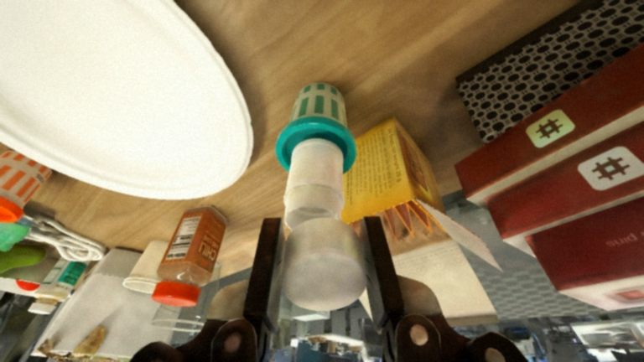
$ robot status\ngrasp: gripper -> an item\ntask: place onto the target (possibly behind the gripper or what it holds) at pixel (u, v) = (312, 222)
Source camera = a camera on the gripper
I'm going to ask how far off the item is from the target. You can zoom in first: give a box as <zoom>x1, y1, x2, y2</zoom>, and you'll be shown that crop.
<zoom>250, 180, 430, 360</zoom>
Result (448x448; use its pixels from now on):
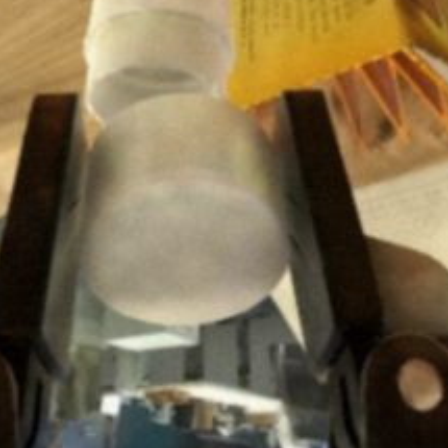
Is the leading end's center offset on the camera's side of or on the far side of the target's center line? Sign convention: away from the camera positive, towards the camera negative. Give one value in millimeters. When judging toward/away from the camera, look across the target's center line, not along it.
-10
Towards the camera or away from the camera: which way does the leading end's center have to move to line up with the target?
away
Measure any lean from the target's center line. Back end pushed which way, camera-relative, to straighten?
Away from the camera.
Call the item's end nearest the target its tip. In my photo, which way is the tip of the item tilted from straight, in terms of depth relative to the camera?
Away from the camera
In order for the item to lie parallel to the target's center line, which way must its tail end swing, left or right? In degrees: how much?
left, 3 degrees
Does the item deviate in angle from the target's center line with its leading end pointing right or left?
left
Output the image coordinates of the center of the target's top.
(155, 105)
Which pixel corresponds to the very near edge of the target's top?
(156, 65)
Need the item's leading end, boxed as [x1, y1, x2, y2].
[89, 93, 273, 228]
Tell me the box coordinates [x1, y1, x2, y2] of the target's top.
[83, 65, 227, 138]
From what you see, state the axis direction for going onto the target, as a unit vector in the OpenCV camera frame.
[0.03, -0.77, 0.64]
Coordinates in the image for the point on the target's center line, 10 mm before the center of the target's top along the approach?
(152, 150)
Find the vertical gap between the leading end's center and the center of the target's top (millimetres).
17 mm
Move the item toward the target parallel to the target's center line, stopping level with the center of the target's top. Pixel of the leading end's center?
(184, 81)
